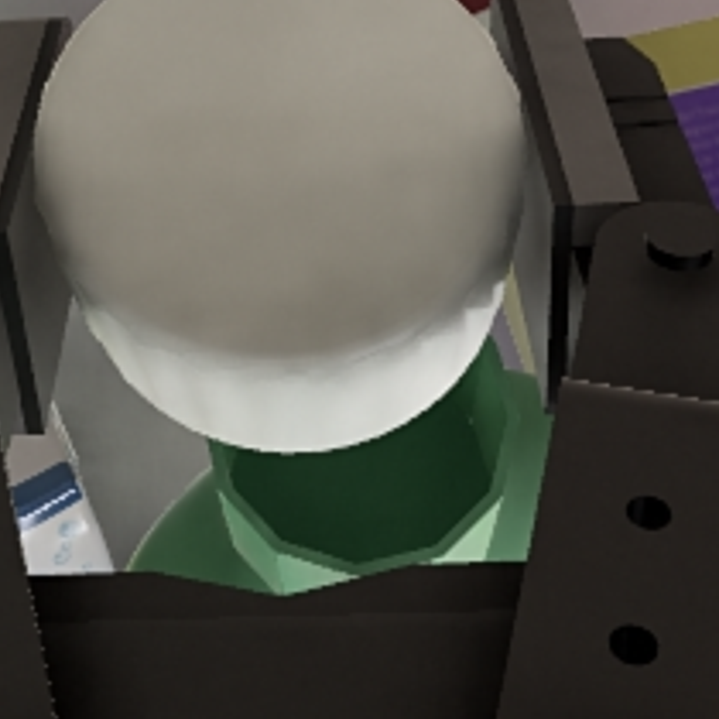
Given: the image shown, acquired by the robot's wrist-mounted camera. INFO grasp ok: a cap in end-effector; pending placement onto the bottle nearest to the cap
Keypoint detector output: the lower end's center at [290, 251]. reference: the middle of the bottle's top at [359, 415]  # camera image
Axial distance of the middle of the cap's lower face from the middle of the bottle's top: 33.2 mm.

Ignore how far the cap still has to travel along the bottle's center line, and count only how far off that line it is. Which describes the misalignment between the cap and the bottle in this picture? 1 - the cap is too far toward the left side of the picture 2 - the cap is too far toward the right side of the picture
1
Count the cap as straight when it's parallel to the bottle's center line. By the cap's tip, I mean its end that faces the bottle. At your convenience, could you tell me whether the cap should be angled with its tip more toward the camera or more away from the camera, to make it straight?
Toward
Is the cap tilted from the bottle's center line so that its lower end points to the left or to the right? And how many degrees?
0°
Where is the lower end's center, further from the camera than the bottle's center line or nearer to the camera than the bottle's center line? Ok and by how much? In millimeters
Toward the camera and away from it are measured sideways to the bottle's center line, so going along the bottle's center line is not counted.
Further, 6.9 mm
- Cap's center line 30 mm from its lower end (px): [280, 149]
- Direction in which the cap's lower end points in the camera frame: [0.08, 0.41, 0.91]
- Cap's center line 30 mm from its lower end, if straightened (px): [277, 112]
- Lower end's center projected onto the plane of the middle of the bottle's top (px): [301, 361]
